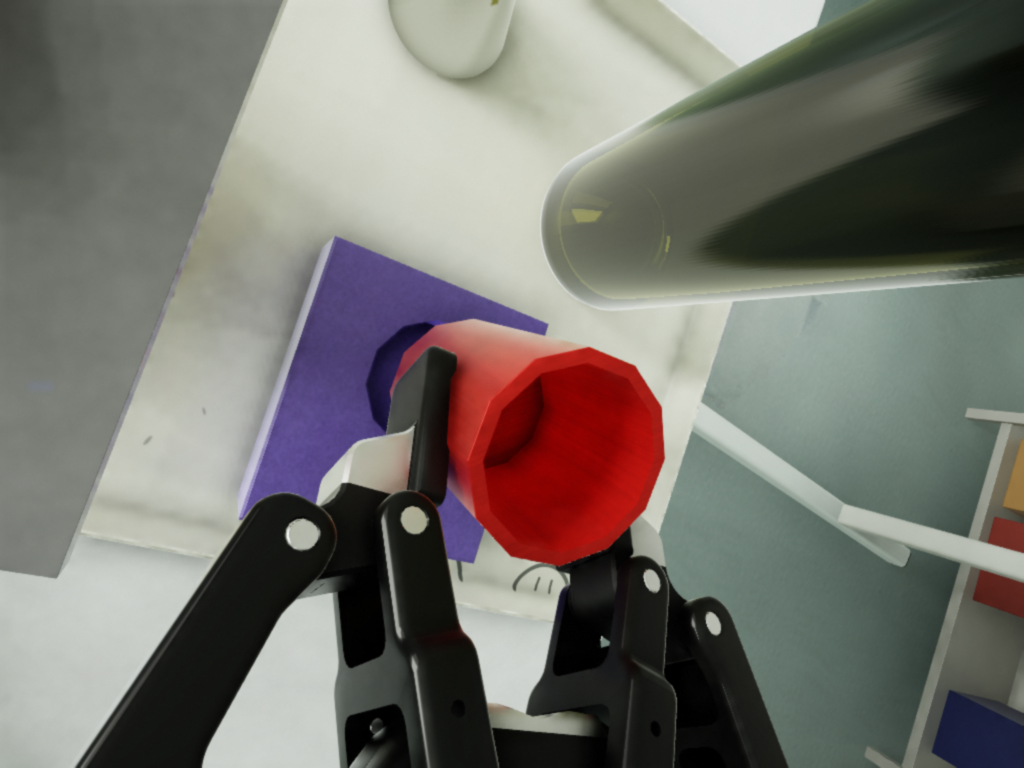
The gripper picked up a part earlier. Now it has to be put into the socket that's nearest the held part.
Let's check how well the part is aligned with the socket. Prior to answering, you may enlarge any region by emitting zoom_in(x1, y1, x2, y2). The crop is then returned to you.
zoom_in(210, 160, 600, 550)
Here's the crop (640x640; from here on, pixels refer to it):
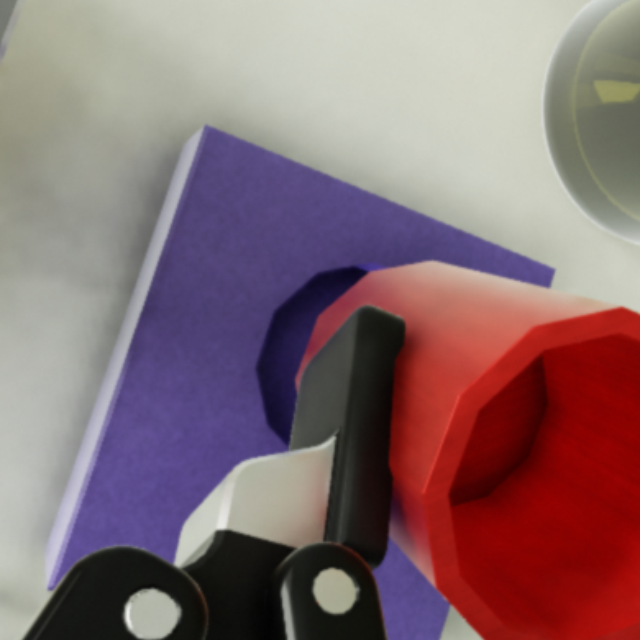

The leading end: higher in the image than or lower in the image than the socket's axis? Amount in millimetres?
0 mm
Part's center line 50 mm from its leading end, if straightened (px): (549, 418)

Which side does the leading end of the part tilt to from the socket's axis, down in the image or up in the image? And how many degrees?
Up, 6 degrees

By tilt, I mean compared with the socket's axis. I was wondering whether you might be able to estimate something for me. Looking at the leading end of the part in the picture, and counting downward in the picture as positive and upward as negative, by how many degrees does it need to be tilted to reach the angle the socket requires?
+6°
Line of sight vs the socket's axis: 18 degrees
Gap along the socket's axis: 31 mm
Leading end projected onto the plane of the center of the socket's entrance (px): (366, 371)
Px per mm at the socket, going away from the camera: 4.5
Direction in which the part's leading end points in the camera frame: [-0.40, -0.18, 0.90]
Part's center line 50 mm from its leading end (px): (539, 457)
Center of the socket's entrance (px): (365, 371)
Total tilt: 6 degrees
